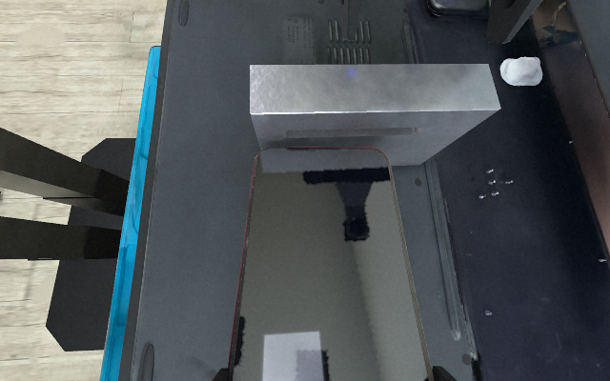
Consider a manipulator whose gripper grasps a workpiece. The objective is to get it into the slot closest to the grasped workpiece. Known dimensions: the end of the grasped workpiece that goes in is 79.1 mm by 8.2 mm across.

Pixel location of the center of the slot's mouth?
(353, 132)

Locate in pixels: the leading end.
(321, 148)

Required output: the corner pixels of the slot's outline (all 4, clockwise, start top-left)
(283, 130), (424, 127), (415, 134), (284, 138)

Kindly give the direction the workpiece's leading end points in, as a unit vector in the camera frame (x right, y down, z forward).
[-0.02, -0.88, 0.47]

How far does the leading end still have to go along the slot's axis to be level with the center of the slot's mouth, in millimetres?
6 mm

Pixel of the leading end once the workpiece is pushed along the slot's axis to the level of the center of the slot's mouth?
(320, 139)

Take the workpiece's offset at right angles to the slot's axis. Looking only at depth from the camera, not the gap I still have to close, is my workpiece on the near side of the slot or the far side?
It's on the far side.

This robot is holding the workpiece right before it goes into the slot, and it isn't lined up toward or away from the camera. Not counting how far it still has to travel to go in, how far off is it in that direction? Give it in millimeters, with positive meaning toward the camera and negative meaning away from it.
-4 mm

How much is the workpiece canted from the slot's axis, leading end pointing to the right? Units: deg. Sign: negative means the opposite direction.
-1

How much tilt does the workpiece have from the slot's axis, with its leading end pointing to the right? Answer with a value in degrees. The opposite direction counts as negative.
-1

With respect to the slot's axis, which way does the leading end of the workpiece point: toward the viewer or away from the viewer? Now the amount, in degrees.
14° away

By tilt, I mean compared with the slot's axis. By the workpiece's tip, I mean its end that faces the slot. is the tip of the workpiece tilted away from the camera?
yes

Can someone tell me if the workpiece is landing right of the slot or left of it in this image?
It's landing left of it.

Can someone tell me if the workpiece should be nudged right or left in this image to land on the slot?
It should be nudged right.
